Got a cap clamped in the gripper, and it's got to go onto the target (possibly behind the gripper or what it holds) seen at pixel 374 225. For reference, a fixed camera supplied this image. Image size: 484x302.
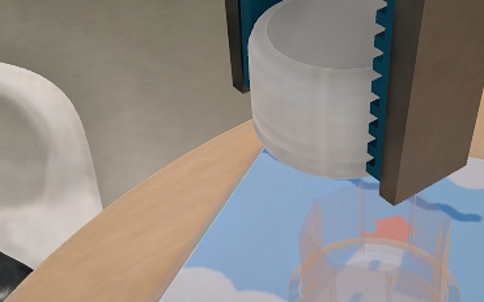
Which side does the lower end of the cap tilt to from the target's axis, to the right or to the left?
left
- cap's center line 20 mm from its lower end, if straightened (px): [338, 30]
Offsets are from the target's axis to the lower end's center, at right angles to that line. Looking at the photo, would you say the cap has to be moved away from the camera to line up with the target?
No
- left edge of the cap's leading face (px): [257, 127]
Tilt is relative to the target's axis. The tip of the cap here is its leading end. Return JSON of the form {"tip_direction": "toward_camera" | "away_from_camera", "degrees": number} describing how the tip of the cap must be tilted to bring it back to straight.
{"tip_direction": "toward_camera", "degrees": 5}
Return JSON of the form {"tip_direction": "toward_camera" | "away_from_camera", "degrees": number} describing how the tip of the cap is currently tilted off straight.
{"tip_direction": "away_from_camera", "degrees": 5}
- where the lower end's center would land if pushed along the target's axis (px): [342, 182]
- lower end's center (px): [341, 128]
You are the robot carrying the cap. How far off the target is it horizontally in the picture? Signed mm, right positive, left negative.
-5.8 mm
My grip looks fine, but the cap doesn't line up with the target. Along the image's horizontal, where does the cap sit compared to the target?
To the left of it.
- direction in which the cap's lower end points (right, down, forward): [0.08, 0.76, 0.65]
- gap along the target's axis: 12.6 mm
